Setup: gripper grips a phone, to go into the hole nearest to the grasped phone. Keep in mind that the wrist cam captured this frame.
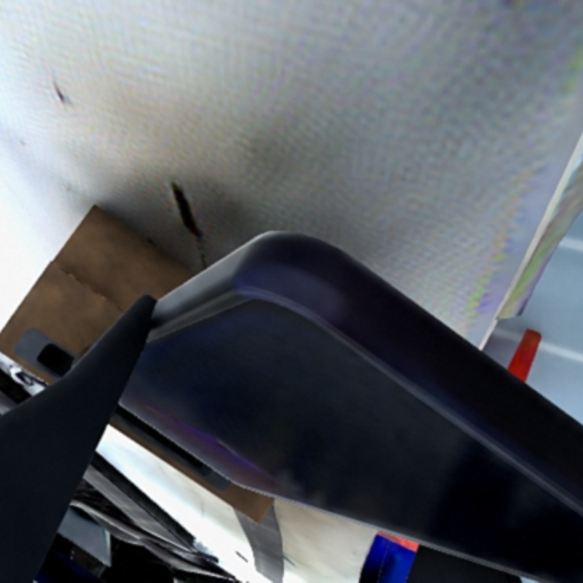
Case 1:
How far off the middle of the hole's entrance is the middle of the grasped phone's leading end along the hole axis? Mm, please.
Can't tell exactly from nearly end-on: probably 0 to 23 mm. A side view would settle it.
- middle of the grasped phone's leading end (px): [159, 418]
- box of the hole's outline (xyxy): [33, 340, 220, 478]

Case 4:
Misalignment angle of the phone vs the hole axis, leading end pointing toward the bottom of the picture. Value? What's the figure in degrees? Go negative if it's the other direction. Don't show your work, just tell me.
11

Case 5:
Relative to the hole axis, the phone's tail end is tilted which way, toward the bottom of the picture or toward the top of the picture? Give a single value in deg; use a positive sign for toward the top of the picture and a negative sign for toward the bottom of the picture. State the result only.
11

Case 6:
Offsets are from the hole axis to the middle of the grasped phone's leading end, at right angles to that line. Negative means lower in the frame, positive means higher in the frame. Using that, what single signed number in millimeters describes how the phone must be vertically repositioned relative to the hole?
+3 mm

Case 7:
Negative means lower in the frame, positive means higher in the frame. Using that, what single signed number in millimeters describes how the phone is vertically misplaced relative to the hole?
-3 mm

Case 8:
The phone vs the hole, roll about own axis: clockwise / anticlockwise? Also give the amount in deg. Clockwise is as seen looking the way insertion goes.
clockwise, 1°

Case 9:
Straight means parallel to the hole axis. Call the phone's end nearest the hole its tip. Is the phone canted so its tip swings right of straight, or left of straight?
Left

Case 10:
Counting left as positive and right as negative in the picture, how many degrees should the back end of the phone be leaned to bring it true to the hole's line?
6°
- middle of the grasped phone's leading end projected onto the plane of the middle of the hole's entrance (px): [157, 416]
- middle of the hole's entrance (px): [129, 410]
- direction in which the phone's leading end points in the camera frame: [-0.25, 0.26, 0.93]
